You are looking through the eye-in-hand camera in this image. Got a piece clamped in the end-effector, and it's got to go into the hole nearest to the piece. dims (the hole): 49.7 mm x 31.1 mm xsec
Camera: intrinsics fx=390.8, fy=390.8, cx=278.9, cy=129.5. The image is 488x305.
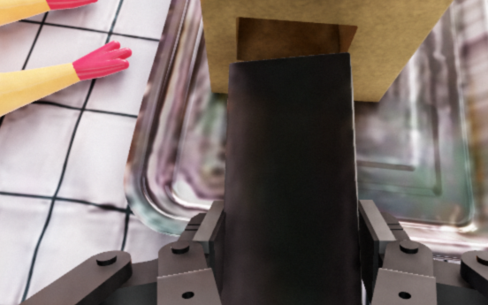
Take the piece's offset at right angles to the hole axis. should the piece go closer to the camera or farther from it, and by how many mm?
closer to the camera, 1.8 mm
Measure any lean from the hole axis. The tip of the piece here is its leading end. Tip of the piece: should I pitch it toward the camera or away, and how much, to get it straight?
Away, 4.3°
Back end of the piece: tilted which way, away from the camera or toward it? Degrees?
Away from the camera, 4.3°
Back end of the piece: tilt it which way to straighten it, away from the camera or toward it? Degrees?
Toward the camera, 4.3°
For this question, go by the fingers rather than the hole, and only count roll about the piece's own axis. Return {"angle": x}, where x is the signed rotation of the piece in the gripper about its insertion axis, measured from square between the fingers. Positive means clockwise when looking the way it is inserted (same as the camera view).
{"angle": -9.8}
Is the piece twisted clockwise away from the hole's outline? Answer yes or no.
No
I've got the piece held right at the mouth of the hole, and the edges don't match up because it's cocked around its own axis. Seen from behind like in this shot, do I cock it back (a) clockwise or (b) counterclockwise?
a
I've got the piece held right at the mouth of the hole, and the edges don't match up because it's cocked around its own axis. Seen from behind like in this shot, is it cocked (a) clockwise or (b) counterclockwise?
b
